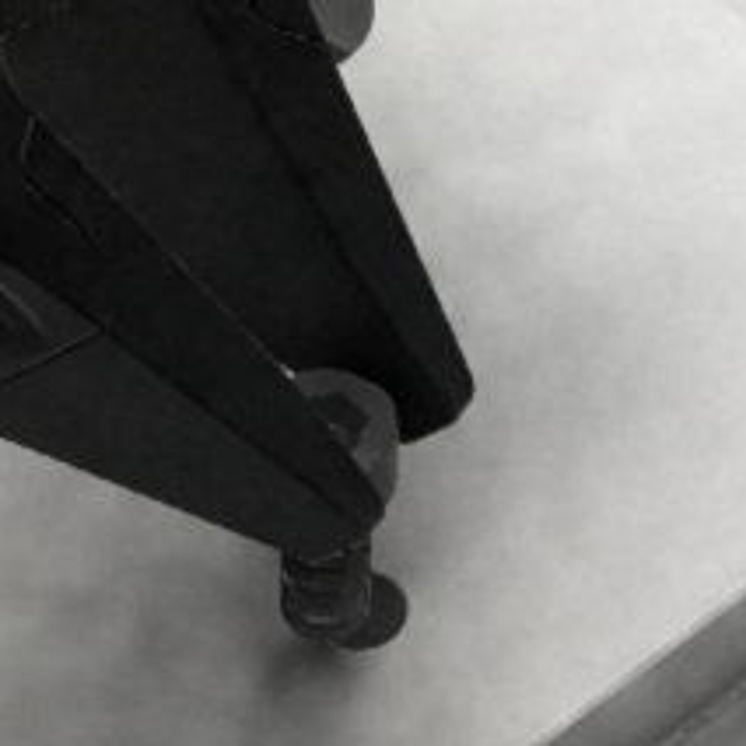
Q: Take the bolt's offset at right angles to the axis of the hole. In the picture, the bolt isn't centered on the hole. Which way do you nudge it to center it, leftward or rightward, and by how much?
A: Rightward, 3.1 mm

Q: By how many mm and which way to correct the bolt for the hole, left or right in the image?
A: 3.1 mm right

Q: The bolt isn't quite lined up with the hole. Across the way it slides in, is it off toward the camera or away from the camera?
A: toward

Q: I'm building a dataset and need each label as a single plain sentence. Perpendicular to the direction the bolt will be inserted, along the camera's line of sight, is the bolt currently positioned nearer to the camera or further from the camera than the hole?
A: It is positioned nearer to the camera.
